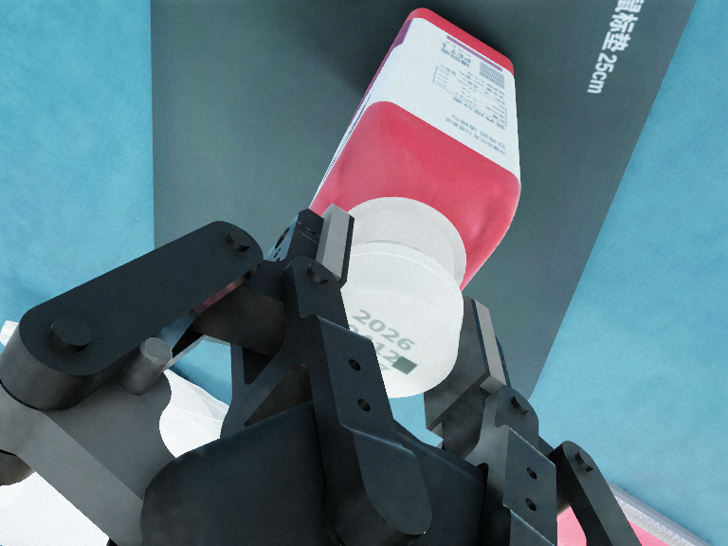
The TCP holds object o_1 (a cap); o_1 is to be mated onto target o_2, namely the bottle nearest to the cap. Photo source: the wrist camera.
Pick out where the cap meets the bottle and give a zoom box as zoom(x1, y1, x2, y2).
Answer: zoom(270, 200, 500, 430)
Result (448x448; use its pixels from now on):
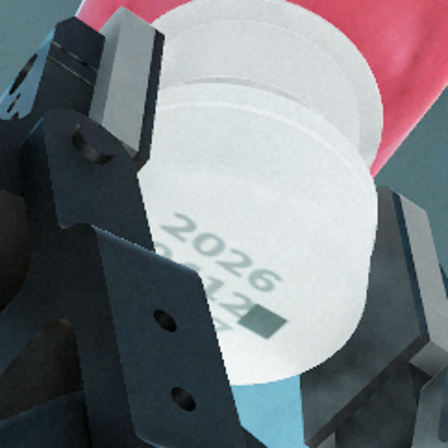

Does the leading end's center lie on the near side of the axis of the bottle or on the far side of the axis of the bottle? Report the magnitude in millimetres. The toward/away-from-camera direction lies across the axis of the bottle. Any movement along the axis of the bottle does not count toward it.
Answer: 0 mm

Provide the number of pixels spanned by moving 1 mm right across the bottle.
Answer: 7.2

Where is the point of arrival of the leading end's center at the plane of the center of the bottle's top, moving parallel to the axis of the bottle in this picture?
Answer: (232, 183)

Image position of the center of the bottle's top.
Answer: (230, 182)

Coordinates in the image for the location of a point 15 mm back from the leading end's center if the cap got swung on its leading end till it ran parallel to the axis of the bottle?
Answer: (213, 267)

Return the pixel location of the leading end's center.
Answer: (228, 198)

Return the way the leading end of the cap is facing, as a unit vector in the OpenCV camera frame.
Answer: [0.18, -0.64, 0.75]

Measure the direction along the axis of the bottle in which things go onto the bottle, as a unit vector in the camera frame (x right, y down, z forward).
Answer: [0.16, -0.55, 0.82]

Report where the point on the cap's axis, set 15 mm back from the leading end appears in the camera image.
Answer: (211, 277)

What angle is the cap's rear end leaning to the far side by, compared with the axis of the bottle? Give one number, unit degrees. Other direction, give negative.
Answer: 7.1

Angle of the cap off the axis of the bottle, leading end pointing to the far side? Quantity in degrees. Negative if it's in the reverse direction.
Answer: -7.1

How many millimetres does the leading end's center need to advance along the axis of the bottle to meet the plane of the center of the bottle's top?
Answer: 4 mm
